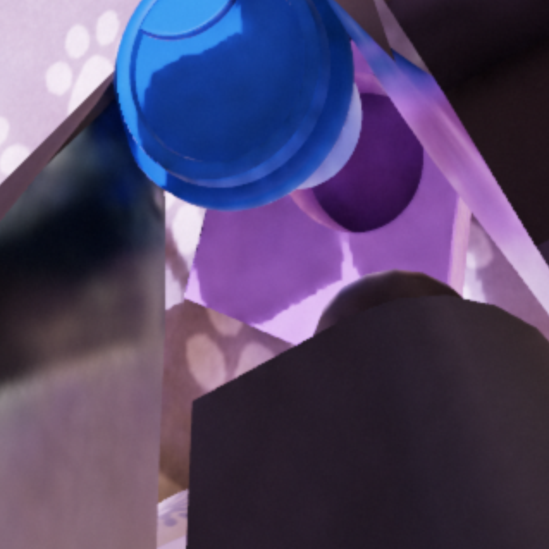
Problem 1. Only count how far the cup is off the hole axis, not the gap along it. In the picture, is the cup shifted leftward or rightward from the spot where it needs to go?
It's shifted leftward.

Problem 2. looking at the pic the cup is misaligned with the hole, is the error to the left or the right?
to the left

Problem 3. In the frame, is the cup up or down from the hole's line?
It's up from the line in the frame.
